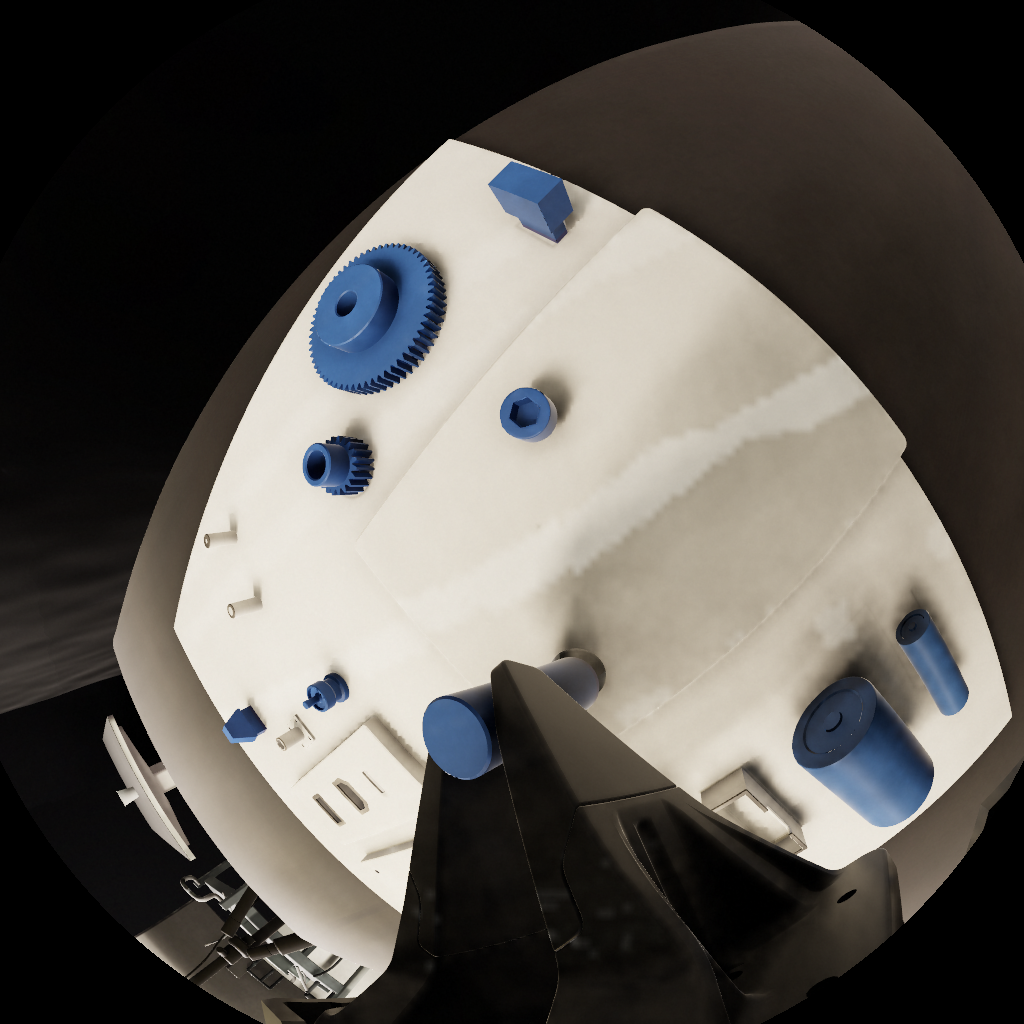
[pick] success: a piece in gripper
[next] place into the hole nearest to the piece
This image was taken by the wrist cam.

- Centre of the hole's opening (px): (577, 674)
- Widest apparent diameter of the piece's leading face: 56 px
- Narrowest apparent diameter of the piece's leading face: 51 px
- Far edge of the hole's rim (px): (567, 697)
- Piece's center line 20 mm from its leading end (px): (536, 702)
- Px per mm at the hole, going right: 3.4
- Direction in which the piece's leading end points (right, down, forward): [0.55, 0.17, 0.82]
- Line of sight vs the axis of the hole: 29°
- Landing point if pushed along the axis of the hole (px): (577, 673)
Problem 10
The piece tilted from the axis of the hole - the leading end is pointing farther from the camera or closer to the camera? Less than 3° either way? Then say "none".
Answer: Farther
